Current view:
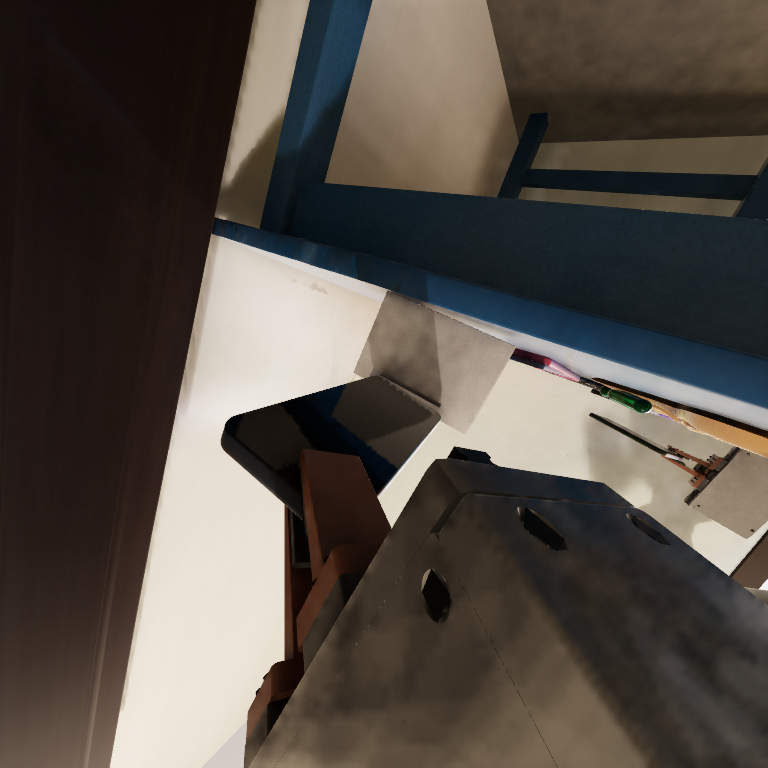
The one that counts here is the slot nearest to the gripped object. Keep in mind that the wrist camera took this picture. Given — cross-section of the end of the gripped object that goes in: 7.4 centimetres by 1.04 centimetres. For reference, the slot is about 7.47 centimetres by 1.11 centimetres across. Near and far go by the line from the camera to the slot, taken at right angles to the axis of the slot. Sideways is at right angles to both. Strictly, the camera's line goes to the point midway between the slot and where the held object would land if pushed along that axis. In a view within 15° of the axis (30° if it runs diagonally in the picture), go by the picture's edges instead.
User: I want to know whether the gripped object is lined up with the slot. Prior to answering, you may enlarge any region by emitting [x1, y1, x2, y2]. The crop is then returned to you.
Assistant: [250, 320, 540, 610]
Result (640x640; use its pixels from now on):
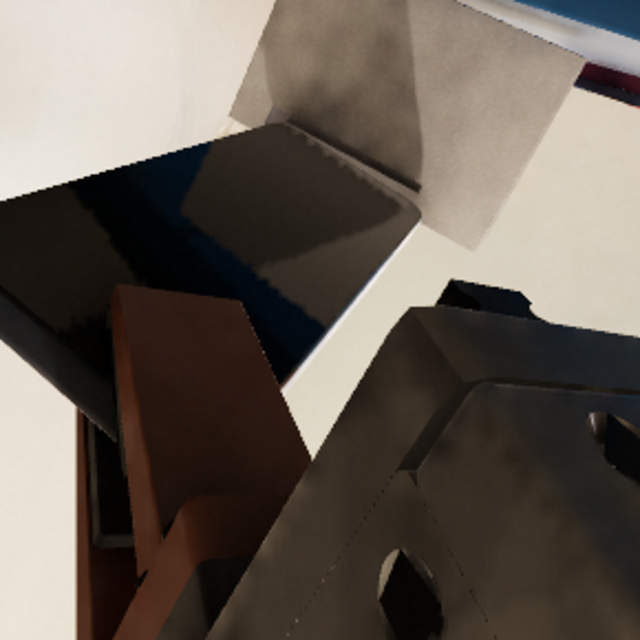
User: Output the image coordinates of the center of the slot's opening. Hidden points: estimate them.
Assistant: (339, 154)
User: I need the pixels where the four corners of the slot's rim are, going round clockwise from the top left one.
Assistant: (272, 104), (422, 185), (410, 208), (262, 126)
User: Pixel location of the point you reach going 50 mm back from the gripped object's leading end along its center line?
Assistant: (301, 201)
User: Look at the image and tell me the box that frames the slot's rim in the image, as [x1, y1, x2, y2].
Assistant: [262, 104, 422, 208]
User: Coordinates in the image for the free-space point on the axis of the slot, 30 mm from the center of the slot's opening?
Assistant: (315, 164)
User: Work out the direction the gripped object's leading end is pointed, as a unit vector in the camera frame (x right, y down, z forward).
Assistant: [0.40, -0.15, 0.90]
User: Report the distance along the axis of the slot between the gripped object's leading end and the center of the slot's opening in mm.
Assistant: Hard to tell at this size: probably 0 to 27 mm. A closer look would help.
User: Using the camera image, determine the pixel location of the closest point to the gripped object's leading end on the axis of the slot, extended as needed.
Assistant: (337, 155)
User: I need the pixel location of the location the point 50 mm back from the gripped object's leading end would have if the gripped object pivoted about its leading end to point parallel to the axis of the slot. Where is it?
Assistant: (305, 195)
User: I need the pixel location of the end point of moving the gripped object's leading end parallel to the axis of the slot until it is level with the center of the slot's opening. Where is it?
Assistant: (348, 172)
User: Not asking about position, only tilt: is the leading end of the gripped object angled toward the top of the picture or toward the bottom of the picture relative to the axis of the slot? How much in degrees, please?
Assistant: up, 1.5°
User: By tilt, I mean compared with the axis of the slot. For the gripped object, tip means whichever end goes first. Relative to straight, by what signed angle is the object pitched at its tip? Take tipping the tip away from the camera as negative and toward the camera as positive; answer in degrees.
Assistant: +2.9°
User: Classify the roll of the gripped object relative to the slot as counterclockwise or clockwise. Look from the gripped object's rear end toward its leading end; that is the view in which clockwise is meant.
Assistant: clockwise
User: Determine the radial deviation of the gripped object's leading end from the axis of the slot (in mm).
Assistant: 8.7 mm
